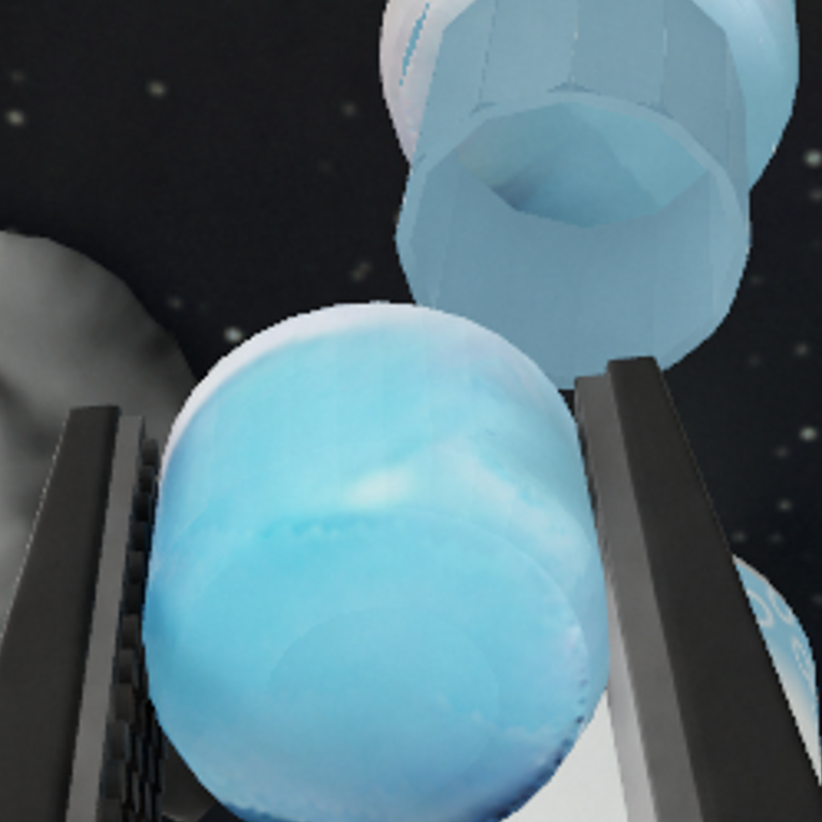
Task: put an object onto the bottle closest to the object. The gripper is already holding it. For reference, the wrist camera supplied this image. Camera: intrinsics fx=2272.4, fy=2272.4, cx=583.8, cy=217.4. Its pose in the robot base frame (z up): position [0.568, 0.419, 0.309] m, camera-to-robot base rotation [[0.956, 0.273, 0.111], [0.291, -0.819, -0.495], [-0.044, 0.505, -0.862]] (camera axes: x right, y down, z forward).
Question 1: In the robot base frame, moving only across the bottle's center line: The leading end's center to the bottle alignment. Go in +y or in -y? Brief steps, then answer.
Move right ≈ 14.3 mm, along [0.99, 0.15, 0.00]
Move away from the camera ≈ -19.7 mm, along [0.15, -0.99, 0.00]
y: 14.3 × 0.15 + -19.7 × -0.99 = 21.6 mm
Answer: +y
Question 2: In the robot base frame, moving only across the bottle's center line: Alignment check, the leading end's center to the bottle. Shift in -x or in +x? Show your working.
Move right ≈ 14.3 mm, along [0.99, 0.15, 0.00]
Move away from the camera ≈ -19.7 mm, along [0.15, -0.99, 0.00]
x: 14.3 × 0.99 + -19.7 × 0.15 = 11.2 mm
Answer: +x
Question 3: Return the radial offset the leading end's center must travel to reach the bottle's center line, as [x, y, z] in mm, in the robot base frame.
[11.3, 21.5, 0.0]
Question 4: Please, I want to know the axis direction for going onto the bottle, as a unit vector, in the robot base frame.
[0.00, 0.00, -1.00]
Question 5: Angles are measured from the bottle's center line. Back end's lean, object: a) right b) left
a
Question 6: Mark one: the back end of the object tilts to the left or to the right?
right
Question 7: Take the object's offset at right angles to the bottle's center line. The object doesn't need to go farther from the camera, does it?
No, it doesn't.
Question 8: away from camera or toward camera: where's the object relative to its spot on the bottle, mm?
away from camera, 19.7 mm
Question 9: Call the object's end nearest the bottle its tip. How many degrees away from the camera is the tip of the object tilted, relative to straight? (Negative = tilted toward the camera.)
8°
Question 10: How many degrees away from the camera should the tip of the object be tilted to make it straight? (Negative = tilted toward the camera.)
-8°
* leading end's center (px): [375, 494]
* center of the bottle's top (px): [571, 245]
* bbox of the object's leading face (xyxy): [161, 303, 586, 671]
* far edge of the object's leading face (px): [354, 672]
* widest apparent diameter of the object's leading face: 426 px
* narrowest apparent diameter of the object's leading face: 367 px
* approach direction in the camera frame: [0.04, -0.50, 0.86]
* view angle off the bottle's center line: 31°
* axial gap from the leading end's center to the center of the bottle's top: 15.9 mm
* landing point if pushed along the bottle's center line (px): [395, 394]
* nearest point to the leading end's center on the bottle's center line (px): [562, 339]
